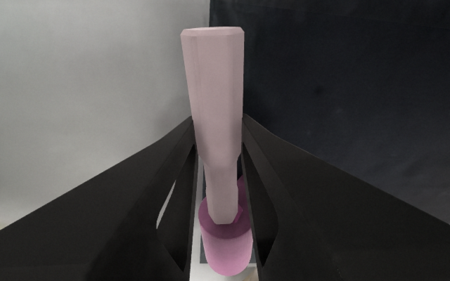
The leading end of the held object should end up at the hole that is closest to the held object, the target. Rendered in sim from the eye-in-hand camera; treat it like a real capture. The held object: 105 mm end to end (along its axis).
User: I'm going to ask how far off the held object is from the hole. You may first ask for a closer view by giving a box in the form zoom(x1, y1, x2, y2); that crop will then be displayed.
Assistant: zoom(150, 100, 290, 240)
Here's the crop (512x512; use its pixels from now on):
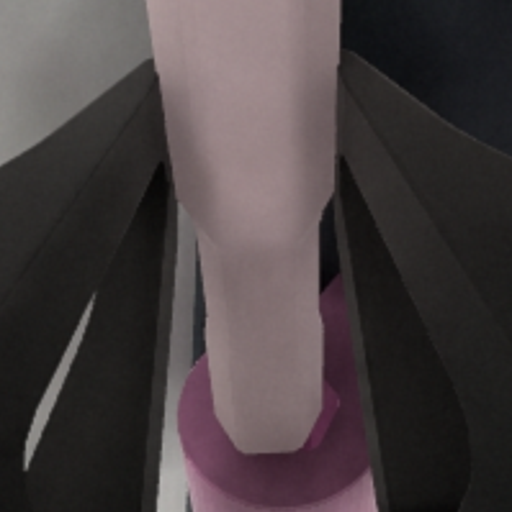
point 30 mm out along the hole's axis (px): (278, 292)
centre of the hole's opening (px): (282, 403)
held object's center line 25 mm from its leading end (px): (263, 316)
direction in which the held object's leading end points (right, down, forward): [0.03, 0.83, 0.55]
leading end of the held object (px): (268, 412)
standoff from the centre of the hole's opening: 0.0022 m

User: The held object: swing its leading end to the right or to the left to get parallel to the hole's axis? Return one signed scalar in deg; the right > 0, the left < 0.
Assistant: 0

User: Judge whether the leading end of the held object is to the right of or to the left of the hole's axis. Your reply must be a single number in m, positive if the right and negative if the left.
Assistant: -0.0025

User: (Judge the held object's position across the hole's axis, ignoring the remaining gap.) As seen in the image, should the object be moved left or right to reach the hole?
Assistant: Right
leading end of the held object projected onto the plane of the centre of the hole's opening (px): (269, 419)

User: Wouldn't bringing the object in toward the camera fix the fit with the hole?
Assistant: No

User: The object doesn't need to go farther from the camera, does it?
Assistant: Yes, it does.

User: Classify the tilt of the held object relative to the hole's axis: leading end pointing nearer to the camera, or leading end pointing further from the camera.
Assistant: nearer

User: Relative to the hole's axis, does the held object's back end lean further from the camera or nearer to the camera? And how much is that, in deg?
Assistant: 2 degrees further
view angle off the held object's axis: 35 degrees
